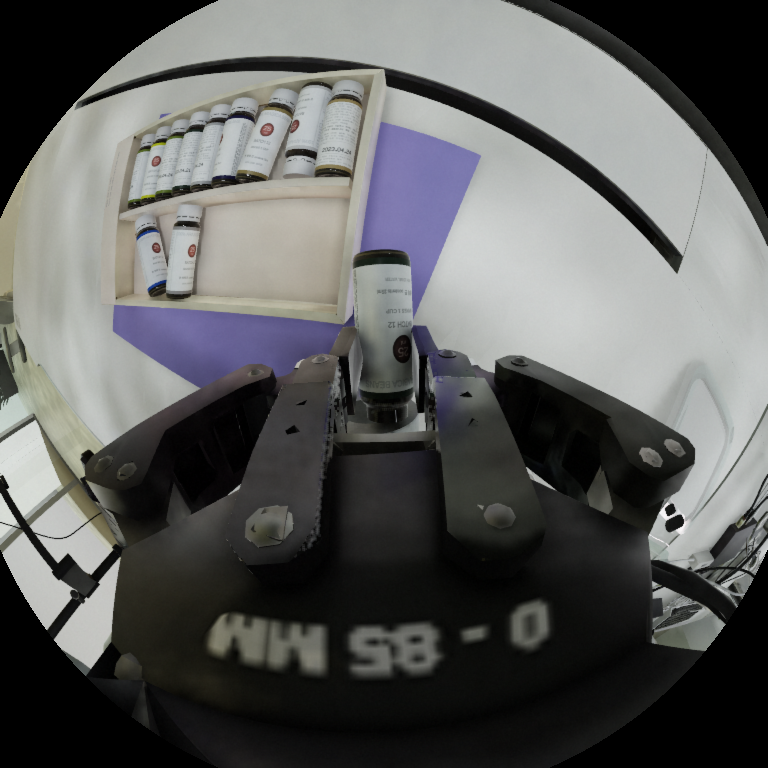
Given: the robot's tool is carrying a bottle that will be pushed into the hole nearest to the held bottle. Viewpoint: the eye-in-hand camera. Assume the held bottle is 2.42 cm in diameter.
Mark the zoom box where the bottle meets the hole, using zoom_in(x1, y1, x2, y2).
zoom_in(230, 140, 590, 500)
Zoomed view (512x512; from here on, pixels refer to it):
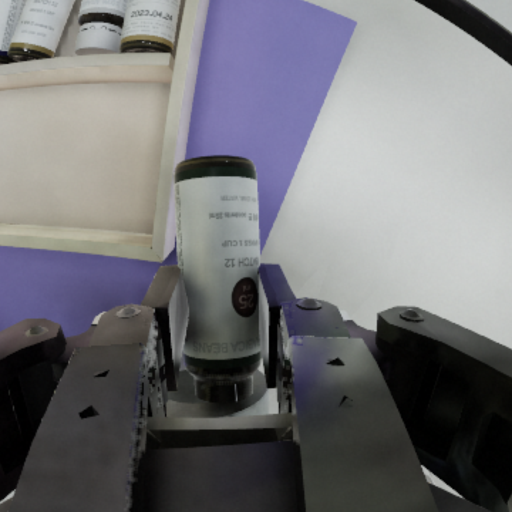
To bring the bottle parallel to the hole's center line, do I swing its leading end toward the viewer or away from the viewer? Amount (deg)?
6° away
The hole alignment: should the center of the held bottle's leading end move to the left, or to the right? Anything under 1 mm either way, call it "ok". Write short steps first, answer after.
Leading end at (224, 392), hole at (197, 384)
Gap along the axis ≈ 2.9 mm
Pushed straight in, it lands at (224, 400)
Its miss has a component of 25.6 px to the right
Scale that way ≈ 3.01 px/mm
Offset = 25.6 / 3.01 = 8.5 mm
Answer: Left
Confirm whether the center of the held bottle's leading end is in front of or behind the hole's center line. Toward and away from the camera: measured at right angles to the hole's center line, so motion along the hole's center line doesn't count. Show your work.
Leading end at (224, 392), hole at (197, 384)
Gap along the axis ≈ 2.9 mm
Pushed straight in, it lands at (224, 400)
Its miss has a component of 17.4 px toward the viewer
Scale that way ≈ 1.36 px/mm
Offset = 17.4 / 1.36 = 12.8 mm
Answer: In front
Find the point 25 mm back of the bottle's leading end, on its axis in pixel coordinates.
(220, 313)
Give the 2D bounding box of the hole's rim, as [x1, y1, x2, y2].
[157, 368, 237, 403]
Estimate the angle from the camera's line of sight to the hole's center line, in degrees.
64
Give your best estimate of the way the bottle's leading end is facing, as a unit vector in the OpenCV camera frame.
[0.04, 0.97, 0.25]
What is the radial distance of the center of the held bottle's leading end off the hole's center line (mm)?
15.4
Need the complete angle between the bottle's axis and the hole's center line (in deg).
6
